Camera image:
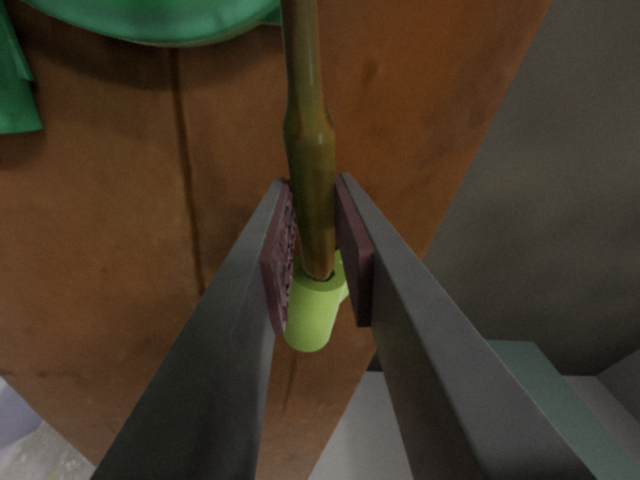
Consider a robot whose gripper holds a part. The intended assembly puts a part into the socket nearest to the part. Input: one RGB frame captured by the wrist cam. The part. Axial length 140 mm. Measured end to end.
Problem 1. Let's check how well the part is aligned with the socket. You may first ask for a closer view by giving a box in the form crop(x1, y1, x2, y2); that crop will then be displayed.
crop(240, 170, 380, 310)
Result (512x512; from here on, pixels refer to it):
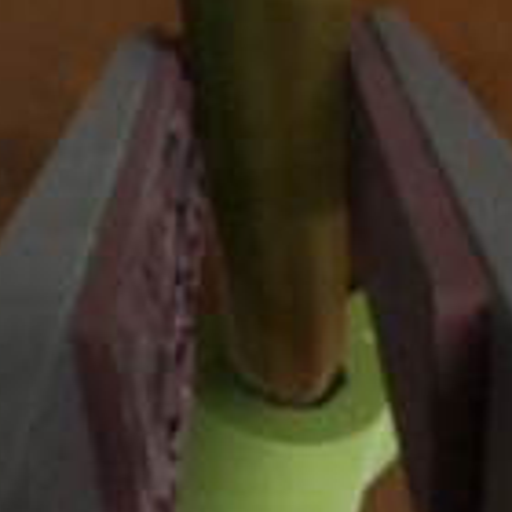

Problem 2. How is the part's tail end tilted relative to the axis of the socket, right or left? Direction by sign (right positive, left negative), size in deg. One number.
-10.4

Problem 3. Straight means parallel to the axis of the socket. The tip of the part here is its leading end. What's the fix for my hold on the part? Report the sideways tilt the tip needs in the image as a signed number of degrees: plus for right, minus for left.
-10.4°

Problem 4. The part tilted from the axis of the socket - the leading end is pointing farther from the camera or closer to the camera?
farther

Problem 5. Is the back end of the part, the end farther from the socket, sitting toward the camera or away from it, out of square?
Toward the camera

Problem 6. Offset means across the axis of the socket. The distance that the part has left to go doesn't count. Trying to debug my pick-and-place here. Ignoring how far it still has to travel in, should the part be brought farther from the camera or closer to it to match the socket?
Farther

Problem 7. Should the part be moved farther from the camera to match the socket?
Yes
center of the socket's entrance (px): [288, 366]
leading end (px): [291, 384]
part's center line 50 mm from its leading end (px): [266, 58]
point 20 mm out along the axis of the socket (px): [312, 249]
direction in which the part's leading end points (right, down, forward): [0.05, 0.72, 0.69]
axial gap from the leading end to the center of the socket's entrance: 1.2 mm
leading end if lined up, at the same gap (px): [289, 360]
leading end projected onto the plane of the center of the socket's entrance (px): [290, 390]
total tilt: 14.5°
